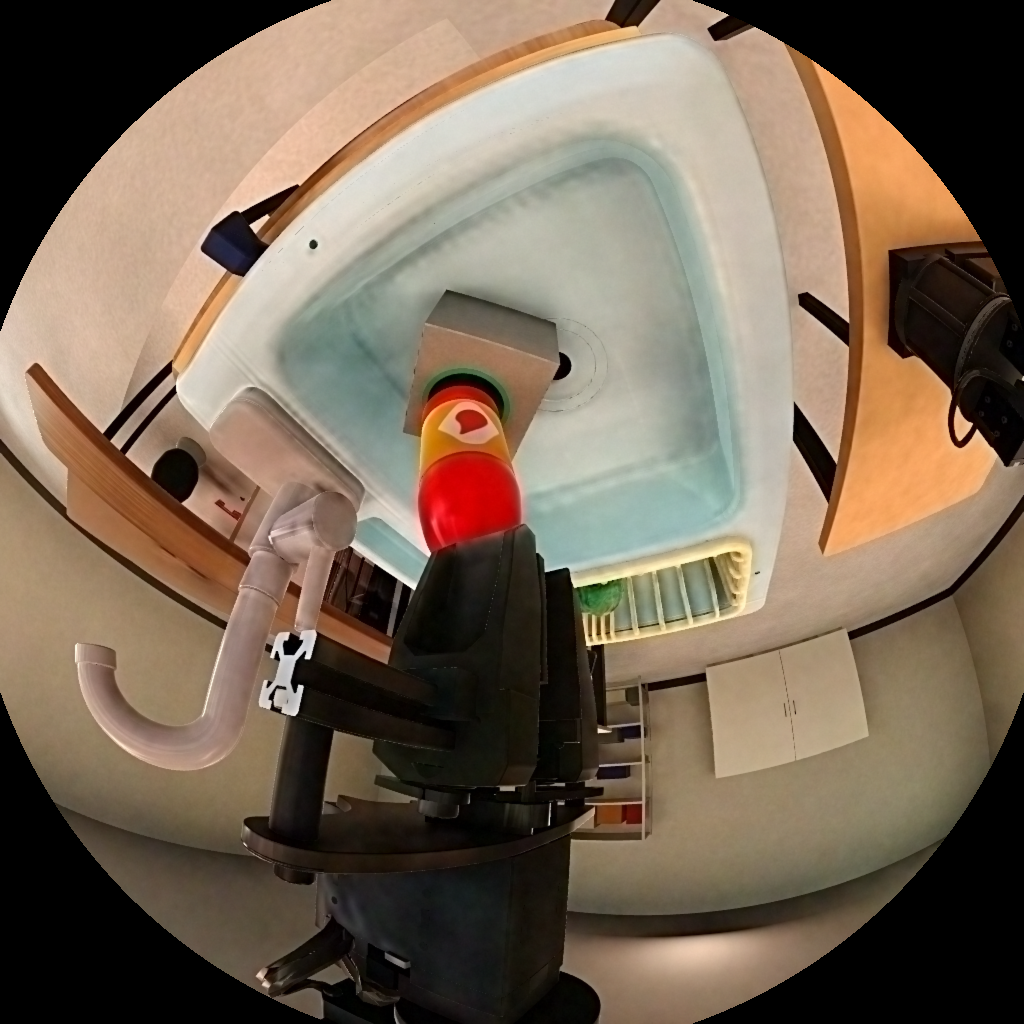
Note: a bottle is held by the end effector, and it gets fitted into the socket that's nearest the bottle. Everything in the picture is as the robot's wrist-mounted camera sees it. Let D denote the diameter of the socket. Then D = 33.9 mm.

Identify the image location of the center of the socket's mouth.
(465, 406)

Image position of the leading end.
(460, 418)

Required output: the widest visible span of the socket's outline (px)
77 px

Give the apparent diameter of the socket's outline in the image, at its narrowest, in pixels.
62 px

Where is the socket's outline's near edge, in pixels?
(473, 374)

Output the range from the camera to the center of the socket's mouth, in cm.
16.6 cm

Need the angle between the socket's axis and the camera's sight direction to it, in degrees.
37°

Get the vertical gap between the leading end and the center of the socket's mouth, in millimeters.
4.8 mm

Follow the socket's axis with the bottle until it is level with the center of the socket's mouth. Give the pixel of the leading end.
(462, 412)

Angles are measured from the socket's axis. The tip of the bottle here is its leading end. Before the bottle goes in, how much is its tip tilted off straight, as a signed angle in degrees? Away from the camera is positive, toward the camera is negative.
+10°

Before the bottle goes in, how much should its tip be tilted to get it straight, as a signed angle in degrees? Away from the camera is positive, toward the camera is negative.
-10°

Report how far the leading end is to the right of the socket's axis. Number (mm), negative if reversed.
-0.8

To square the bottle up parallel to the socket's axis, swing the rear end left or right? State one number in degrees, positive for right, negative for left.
-10

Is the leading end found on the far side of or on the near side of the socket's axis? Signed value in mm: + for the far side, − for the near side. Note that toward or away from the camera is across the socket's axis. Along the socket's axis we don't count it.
3.5

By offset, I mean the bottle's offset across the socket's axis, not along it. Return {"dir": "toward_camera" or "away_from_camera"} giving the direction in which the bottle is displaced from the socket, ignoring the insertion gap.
{"dir": "away_from_camera"}
